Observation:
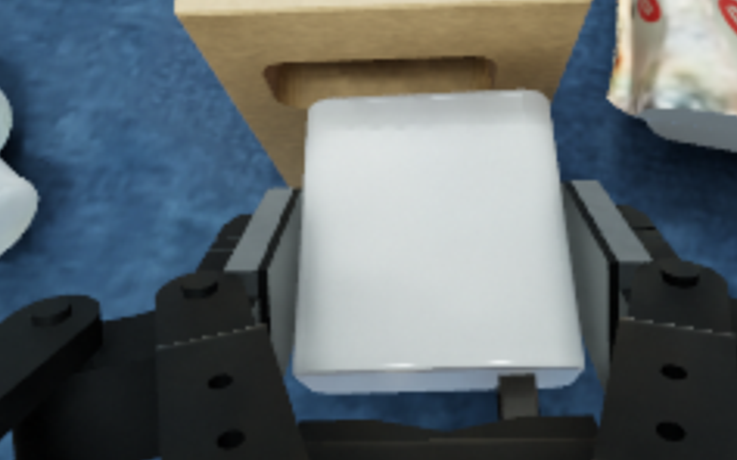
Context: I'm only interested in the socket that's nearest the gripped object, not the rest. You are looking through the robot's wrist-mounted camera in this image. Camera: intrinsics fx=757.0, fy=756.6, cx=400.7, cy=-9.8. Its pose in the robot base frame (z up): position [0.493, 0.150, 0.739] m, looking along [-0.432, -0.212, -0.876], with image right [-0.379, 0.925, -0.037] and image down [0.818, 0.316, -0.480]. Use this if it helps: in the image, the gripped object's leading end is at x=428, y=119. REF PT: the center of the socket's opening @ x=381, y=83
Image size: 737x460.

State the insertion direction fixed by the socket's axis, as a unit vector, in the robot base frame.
[-0.92, -0.40, 0.00]

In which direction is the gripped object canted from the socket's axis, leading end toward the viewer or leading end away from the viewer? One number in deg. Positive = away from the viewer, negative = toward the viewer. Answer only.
6

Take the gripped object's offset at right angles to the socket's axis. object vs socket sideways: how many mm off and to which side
10.2 mm, right

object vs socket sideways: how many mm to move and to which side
10.2 mm, left

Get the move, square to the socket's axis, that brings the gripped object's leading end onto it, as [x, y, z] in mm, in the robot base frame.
[4.1, -9.4, -1.7]
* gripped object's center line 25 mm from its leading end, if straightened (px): x=433, y=239
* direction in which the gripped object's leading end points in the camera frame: [-0.02, -0.82, 0.57]

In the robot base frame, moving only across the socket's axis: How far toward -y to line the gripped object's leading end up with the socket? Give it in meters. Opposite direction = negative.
0.0094

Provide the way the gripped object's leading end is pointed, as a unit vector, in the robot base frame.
[-0.91, -0.39, -0.10]

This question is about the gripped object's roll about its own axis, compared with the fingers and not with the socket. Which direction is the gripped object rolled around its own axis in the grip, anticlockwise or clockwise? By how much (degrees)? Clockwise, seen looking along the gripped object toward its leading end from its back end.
2° anticlockwise

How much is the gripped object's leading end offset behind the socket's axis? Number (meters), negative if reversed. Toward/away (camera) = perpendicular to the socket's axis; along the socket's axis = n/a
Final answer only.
-0.0020

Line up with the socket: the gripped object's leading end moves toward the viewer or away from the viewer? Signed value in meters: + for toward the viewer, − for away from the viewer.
-0.0020

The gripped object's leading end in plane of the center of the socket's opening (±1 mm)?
no
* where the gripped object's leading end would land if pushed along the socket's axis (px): x=427, y=79
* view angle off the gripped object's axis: 65°
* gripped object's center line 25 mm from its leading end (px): x=433, y=236
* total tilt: 6°
